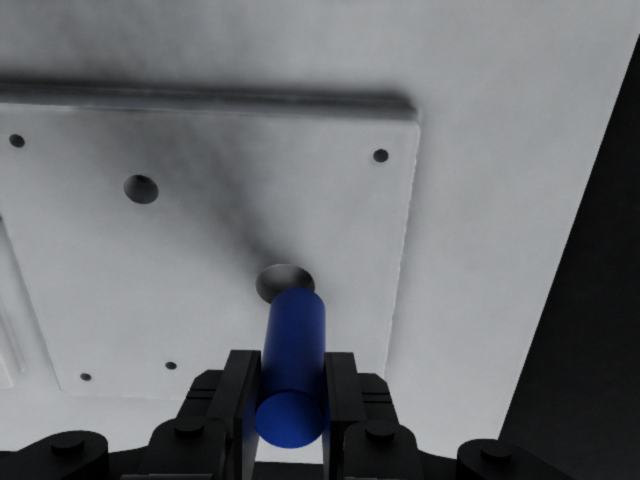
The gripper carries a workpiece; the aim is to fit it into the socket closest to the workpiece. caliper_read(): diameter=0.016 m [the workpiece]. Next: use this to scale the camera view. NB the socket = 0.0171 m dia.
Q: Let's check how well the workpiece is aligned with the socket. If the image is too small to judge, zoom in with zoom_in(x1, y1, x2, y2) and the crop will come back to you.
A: zoom_in(170, 140, 510, 480)
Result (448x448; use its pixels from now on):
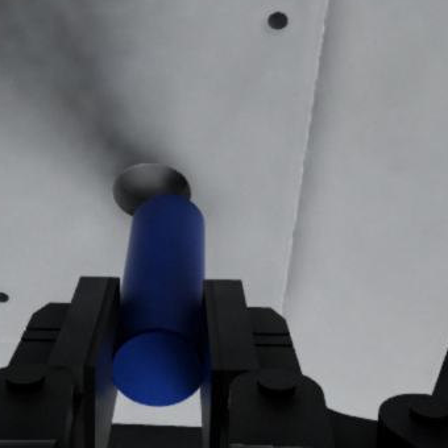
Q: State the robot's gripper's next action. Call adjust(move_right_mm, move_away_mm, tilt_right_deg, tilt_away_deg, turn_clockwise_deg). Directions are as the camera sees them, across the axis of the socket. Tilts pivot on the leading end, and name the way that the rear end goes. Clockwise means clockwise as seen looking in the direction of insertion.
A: adjust(-4.3, -3.3, 0, 16, 0)
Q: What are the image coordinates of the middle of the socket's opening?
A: (151, 193)
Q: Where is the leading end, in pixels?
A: (168, 225)
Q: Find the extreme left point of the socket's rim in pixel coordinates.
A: (112, 190)
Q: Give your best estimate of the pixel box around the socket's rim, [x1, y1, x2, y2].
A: [112, 163, 190, 221]
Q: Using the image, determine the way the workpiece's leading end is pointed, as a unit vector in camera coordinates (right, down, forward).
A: [0.01, -0.39, 0.92]
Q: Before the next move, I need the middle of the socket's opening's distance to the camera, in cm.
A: 19.1 cm
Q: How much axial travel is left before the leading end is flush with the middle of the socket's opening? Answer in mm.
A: 6 mm
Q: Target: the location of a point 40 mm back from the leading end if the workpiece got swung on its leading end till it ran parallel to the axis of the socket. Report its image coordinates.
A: (157, 381)
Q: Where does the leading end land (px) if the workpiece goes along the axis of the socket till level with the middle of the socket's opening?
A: (169, 205)
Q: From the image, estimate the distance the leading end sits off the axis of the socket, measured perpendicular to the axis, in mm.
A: 5 mm
